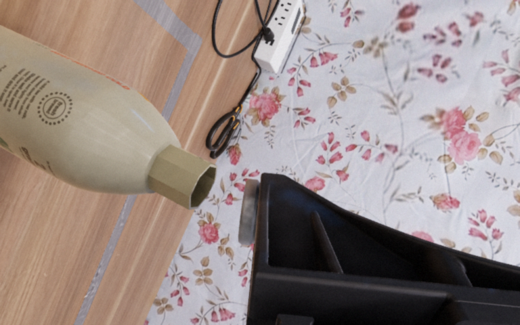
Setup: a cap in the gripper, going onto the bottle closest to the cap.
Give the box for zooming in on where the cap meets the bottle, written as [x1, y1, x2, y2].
[160, 150, 280, 270]
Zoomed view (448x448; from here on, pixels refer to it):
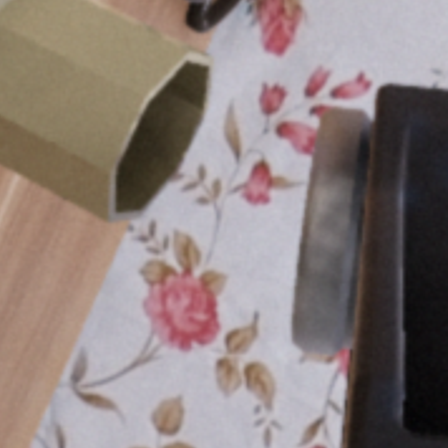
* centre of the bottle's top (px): (163, 138)
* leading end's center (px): (307, 226)
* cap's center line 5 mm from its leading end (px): (343, 230)
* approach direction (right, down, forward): [-0.88, -0.42, 0.21]
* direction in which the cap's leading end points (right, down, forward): [-0.99, -0.12, 0.02]
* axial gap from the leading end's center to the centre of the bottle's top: 24.4 mm
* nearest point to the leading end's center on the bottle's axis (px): (313, 215)
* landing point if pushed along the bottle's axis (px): (157, 148)
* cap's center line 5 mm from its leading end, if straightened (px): (339, 242)
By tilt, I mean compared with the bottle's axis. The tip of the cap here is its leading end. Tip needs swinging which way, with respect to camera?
Away from the camera.
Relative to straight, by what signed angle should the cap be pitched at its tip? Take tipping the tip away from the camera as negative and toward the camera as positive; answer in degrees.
-8.1°
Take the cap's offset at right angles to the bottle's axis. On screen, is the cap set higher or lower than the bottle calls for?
lower
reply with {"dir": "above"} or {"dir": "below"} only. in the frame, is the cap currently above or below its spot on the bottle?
{"dir": "below"}
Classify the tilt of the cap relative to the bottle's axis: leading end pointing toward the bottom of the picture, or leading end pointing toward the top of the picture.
down
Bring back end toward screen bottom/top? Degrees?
Toward screen bottom, 19.7°
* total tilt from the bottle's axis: 21.2°
